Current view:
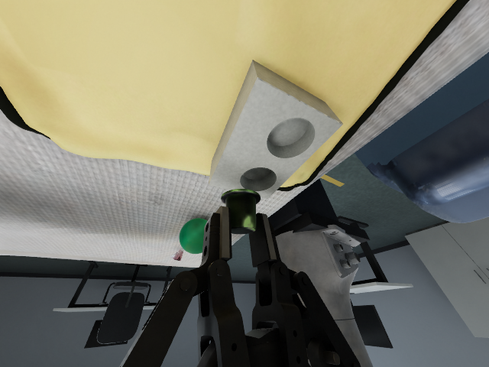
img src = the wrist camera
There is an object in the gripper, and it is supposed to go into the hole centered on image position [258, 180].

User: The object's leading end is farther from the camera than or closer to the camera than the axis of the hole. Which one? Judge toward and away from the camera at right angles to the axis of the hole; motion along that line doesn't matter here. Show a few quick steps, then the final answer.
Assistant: Leading end at (240, 197), hole at (258, 180)
Gap along the axis ≈ 24.3 mm
Pushed straight in, it lands at (240, 177)
Its miss has a component of 4.8 px closer to the camera
Scale that way ≈ 0.67 px/mm
Offset = 4.8 / 0.67 = 7.2 mm
Answer: closer
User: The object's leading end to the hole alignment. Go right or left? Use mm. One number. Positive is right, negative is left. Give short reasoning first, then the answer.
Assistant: Leading end at (240, 197), hole at (258, 180)
Gap along the axis ≈ 24.3 mm
Pushed straight in, it lands at (240, 177)
Its miss has a component of 17.7 px left
Scale that way ≈ 1.02 px/mm
Offset = 17.7 / 1.02 = 17.4 mm
Answer: 17.4
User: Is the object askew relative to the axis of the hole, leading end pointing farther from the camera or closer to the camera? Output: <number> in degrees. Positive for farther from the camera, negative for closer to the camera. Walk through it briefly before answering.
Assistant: Leading end at (240, 197)
20 mm back along its center line: (240, 220)
If it were straight, that would be at (241, 219)
The difference has a component of 1.8 px farther from the camera
At about 0.58 px/mm, that's 1.8 / 0.58 = 3.1 mm
Its back end leans asin(3.1 / 20) = 9° that way, so its leading end points closer to the camera
Answer: -9
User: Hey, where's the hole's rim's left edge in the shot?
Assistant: (240, 181)
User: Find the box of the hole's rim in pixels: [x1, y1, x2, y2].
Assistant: [239, 167, 276, 191]
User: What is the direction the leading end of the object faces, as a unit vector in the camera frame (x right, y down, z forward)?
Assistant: [-0.02, -0.86, 0.51]
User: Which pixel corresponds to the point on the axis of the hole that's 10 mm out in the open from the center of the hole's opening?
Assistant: (259, 188)
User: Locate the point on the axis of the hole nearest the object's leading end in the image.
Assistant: (260, 200)
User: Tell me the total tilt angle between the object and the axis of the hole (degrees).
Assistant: 9
